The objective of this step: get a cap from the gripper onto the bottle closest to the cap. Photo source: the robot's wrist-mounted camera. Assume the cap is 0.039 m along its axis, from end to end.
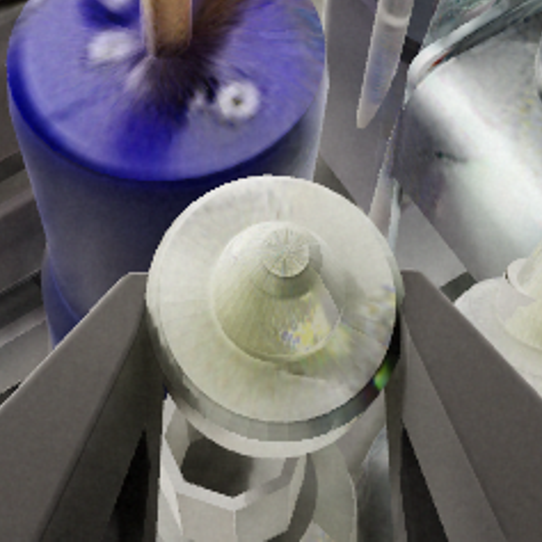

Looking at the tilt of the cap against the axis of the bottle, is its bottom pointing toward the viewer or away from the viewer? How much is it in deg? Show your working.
If it were straight, the cap would be seen about 24° from end-on
It's seen about 10° from end-on
Its top leans 24 - 10 = 14° toward the viewer, so its bottom points away from the viewer
So: away, 14 degrees
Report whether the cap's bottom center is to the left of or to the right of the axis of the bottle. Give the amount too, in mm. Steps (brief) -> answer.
Bottom at (268, 343), bottle at (229, 432)
Gap along the axis ≈ 24.0 mm
Pushed straight on, it lands at (267, 428)
Its miss has a component of 38.1 px to the right
Scale that way ≈ 8.62 px/mm
Offset = 38.1 / 8.62 = 4.4 mm
So: right, 4.4 mm
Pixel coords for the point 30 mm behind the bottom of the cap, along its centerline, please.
(272, 274)
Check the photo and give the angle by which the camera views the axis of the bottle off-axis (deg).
20 degrees
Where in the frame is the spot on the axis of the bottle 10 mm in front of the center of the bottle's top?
(227, 400)
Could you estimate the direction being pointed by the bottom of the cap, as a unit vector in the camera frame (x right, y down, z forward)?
[-0.01, 0.34, 0.94]
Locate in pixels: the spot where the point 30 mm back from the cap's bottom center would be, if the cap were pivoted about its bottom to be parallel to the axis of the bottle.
(271, 188)
